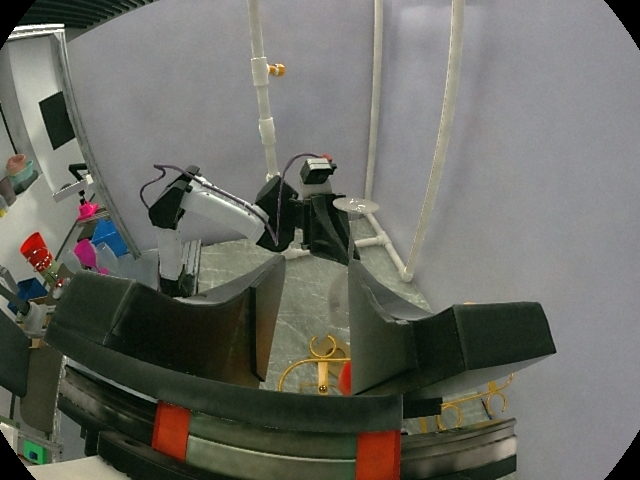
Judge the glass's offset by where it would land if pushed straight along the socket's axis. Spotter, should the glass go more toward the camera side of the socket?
No

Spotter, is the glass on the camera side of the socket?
Yes

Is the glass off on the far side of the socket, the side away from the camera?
No

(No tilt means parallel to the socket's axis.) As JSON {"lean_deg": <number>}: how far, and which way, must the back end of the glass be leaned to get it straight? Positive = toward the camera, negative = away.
{"lean_deg": 17.7}
